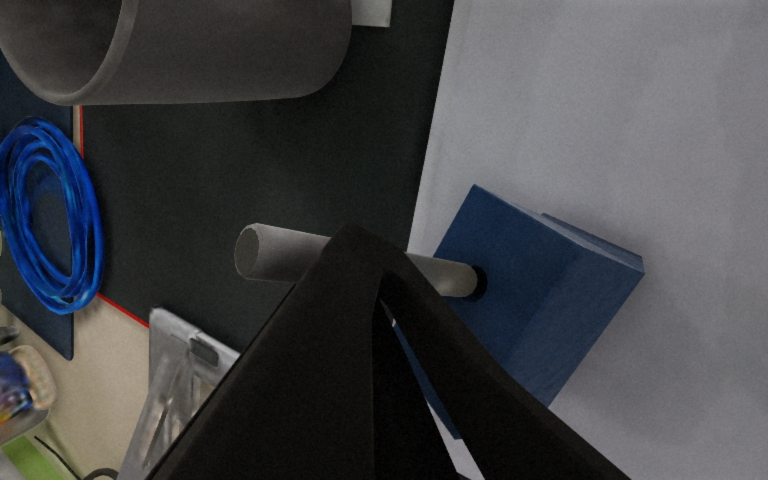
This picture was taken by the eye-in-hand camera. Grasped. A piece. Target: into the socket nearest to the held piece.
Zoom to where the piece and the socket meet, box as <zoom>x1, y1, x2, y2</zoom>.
<zoom>380, 220, 510, 350</zoom>
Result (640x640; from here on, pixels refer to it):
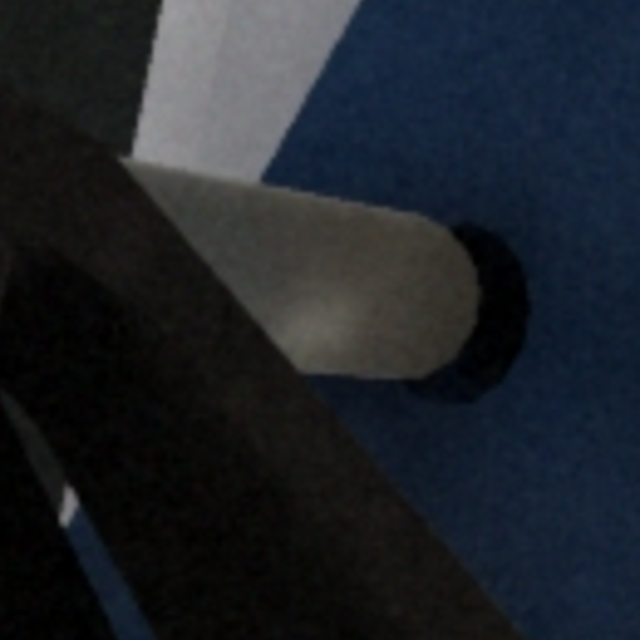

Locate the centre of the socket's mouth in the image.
(453, 313)

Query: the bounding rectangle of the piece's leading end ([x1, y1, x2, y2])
[345, 216, 485, 379]

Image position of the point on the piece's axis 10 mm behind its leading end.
(310, 283)

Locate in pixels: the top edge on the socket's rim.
(474, 223)

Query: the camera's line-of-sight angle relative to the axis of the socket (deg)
40

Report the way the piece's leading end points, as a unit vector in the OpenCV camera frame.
[0.67, 0.14, 0.73]

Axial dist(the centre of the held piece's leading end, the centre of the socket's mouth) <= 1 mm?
Yes

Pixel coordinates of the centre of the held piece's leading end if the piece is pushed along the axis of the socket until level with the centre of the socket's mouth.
(422, 300)

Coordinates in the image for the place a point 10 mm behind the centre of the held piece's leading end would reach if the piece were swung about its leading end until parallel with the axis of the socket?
(289, 268)

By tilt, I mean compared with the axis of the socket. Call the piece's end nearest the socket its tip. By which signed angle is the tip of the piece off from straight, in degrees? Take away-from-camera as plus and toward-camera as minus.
+9°

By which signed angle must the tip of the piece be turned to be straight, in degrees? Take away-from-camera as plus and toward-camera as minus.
-9°

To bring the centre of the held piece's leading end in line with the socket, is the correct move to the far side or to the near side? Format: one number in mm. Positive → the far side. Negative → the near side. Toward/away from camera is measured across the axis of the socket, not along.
-2.3

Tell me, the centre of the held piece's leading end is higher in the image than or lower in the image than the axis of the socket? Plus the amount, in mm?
0.3 mm higher

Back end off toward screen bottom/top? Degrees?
Toward screen bottom, 3°

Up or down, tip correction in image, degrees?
Down 3°
